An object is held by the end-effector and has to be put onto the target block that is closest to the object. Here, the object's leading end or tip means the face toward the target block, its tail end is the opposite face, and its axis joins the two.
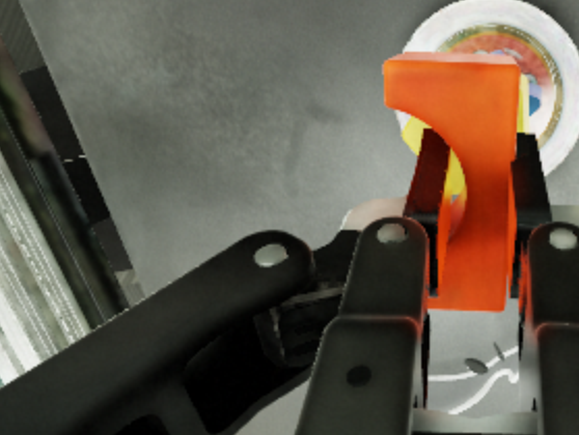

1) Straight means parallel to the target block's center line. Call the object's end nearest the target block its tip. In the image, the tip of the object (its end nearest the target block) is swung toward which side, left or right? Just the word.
left
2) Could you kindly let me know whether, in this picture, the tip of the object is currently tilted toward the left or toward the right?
The tip is tilted toward the left.
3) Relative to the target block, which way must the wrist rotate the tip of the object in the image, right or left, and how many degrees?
Right, 7 degrees
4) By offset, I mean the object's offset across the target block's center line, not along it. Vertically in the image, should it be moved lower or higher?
Higher
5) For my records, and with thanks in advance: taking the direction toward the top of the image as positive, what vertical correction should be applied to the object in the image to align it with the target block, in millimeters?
+5.5 mm
